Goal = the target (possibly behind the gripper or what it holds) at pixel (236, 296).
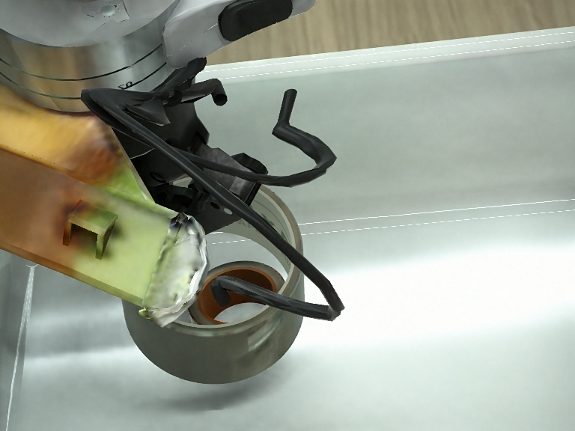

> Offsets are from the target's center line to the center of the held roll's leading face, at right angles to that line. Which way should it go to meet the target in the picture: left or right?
Right

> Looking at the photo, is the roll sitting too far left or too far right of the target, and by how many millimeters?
Too far left, 11 mm

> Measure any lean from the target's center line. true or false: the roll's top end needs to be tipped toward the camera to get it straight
false

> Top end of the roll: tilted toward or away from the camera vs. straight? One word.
toward

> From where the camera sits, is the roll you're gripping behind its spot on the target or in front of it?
In front

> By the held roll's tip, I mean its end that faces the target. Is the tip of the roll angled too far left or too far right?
Too far left

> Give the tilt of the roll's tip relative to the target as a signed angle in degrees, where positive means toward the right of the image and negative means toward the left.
-4.2°
